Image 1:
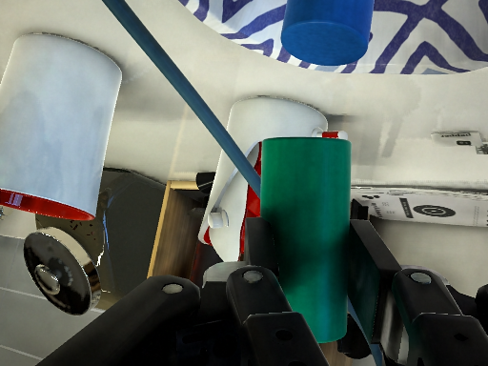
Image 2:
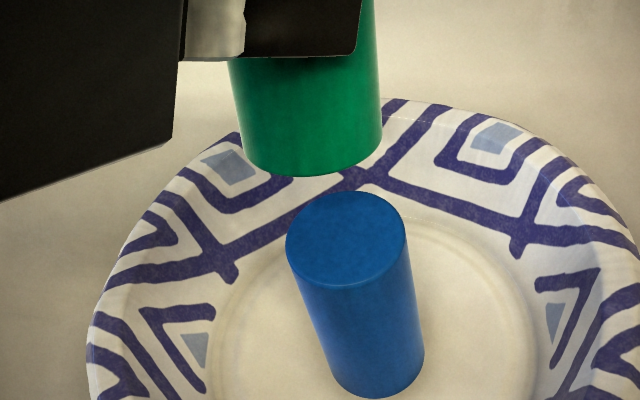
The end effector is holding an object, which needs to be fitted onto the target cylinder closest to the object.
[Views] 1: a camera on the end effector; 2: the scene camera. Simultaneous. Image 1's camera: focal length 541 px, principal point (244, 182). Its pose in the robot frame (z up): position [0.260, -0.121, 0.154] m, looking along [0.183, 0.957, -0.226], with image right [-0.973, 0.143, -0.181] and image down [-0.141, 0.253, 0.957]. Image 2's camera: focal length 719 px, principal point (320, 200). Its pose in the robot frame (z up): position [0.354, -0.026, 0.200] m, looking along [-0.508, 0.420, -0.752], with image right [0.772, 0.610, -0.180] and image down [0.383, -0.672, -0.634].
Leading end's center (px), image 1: (306, 140)
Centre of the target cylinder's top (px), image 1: (323, 46)
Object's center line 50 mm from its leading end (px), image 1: (302, 297)
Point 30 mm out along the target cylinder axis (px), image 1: (309, 130)
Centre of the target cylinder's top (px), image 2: (343, 235)
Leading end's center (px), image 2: (313, 141)
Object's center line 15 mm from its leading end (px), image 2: (304, 73)
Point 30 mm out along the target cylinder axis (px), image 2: (321, 148)
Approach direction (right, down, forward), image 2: [0.18, 0.63, 0.75]
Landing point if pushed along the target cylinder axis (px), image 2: (339, 240)
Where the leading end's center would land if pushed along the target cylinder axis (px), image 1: (322, 43)
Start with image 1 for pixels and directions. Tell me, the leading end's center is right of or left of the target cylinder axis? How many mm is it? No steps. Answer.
Left, 0.4 mm
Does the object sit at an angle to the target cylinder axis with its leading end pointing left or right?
Left
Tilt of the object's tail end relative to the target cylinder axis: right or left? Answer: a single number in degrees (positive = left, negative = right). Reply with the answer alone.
-7.8
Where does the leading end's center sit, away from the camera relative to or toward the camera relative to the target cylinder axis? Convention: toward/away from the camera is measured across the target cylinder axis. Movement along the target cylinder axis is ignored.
Toward
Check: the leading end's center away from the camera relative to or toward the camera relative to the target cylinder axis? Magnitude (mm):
Toward, 1.8 mm
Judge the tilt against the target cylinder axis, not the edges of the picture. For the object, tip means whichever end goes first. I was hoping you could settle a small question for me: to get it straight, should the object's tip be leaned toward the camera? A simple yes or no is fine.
No
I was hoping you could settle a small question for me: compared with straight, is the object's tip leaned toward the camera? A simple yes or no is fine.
Yes
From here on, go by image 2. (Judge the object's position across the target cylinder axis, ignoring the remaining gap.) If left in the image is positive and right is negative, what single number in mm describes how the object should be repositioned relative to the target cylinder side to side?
-1.3 mm
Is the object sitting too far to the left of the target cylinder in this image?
Yes
